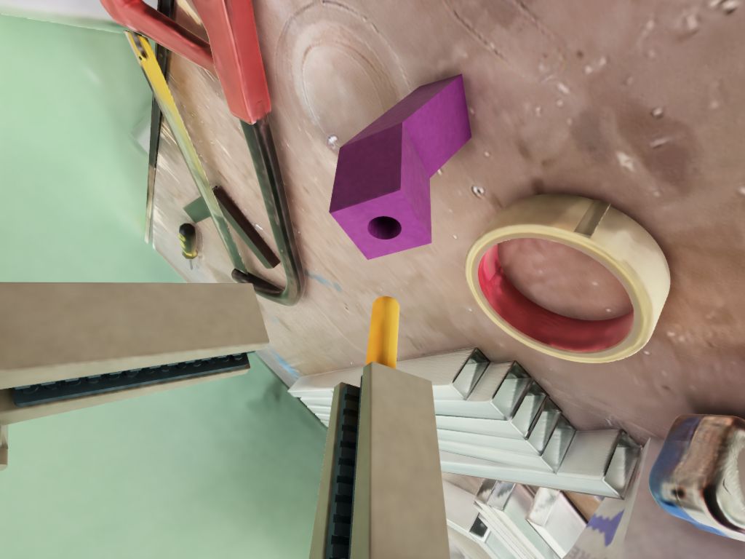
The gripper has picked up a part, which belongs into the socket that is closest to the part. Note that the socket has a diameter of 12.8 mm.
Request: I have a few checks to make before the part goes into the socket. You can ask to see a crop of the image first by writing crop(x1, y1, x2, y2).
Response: crop(270, 160, 480, 370)
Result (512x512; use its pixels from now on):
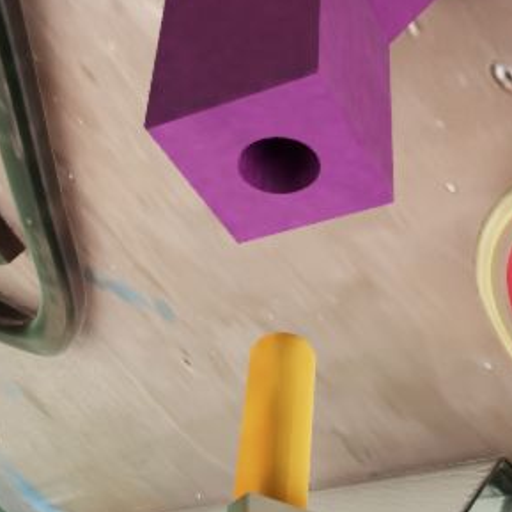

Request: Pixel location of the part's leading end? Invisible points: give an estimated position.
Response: (283, 341)

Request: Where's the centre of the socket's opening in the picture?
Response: (278, 166)

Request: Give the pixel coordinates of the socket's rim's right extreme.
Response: (320, 168)

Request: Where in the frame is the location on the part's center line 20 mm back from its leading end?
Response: (273, 467)

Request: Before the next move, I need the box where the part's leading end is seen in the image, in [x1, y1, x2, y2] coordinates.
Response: [255, 323, 312, 359]

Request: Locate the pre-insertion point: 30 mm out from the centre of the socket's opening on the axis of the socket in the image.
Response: (269, 331)

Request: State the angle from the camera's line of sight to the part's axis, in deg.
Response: 52 degrees

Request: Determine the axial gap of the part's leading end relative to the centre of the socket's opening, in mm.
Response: 30 mm

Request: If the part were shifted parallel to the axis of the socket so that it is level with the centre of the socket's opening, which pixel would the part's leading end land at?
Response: (291, 180)

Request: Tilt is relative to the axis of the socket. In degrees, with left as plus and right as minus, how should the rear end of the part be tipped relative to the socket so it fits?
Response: -2°

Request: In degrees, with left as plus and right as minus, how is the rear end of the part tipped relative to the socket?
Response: +2°

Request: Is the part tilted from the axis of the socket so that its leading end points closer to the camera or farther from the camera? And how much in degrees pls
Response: Farther, 6 degrees

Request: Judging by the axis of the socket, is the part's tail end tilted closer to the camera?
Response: Yes

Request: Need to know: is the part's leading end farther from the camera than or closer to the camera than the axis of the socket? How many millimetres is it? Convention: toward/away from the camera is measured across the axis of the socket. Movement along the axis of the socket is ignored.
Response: Farther, 3 mm

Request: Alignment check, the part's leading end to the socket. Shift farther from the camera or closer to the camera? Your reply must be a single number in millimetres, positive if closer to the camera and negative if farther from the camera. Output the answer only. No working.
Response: 3
